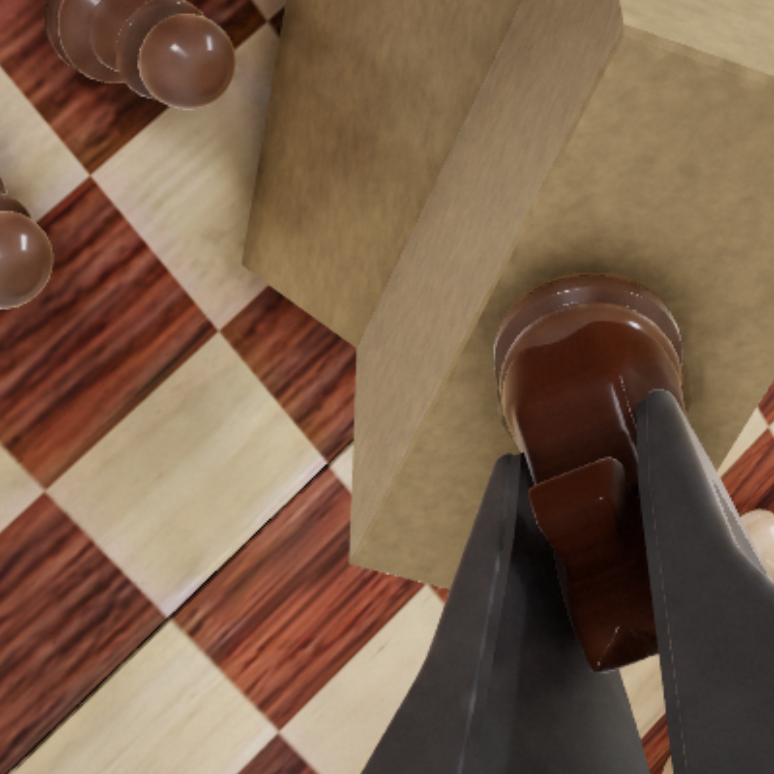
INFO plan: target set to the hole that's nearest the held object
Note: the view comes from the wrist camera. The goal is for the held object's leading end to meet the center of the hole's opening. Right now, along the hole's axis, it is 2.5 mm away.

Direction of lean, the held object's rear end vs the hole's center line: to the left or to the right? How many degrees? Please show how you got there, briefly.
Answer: Leading end at [586, 346]
30 mm back along its center line: [611, 566]
If it were straight, that would be at [612, 567]
The difference has a component of 0.5 px to the left
At about 11.65 px/mm, that's 0.5 / 11.65 = 0.0 mm
Its rear end leans asin(0.0 / 30) = 0° that way
Final answer: 0°
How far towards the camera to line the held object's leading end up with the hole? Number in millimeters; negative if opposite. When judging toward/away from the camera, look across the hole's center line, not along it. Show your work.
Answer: Leading end at [586, 346], hole at [594, 397]
Gap along the axis ≈ 2.5 mm
Pushed straight in, it lands at [584, 330]
Its miss has a component of 67.0 px nearer to the camera
Scale that way ≈ 7.71 px/mm
Offset = 67.0 / 7.71 = 8.7 mm
Final answer: -8.7
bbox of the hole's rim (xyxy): [497, 320, 691, 470]
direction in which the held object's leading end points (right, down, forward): [-0.07, -0.55, 0.83]
